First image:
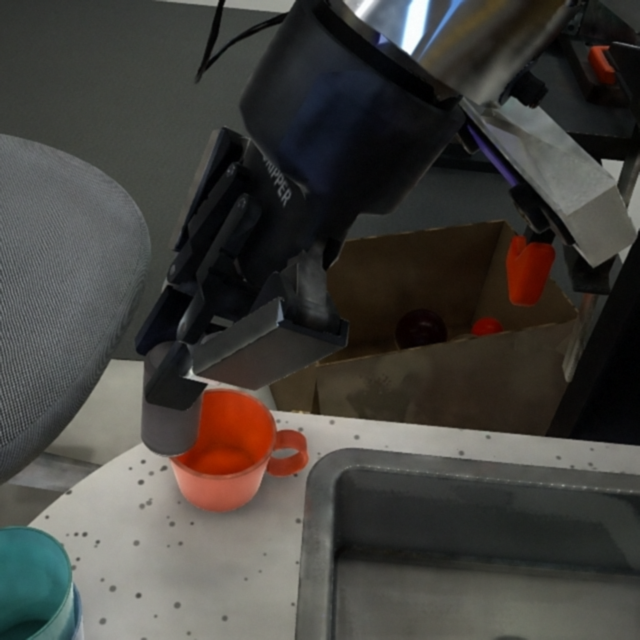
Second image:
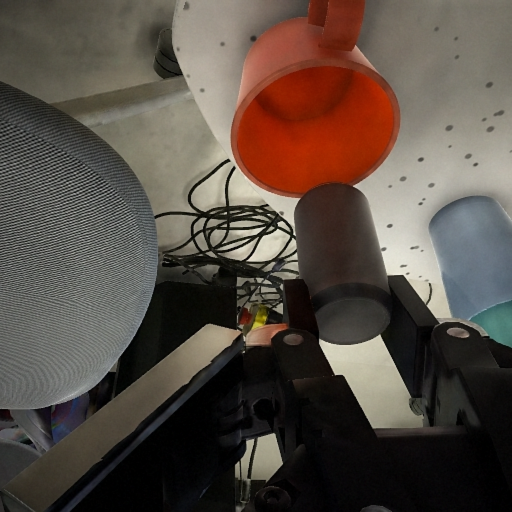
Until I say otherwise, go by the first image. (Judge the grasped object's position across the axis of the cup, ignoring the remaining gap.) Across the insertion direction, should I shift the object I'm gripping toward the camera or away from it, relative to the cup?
I should shift it away from the camera.
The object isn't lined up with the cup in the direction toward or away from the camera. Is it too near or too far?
Too near
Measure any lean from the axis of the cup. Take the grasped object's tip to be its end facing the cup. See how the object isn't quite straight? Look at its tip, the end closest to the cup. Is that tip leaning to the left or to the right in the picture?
Left
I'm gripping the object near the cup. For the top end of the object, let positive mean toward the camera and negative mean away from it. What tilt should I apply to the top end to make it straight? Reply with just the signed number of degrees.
5
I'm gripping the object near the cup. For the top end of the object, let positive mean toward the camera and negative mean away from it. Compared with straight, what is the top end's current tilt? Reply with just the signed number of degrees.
-5
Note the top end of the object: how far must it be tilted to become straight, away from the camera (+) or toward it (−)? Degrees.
-5°
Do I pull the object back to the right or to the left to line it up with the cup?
right
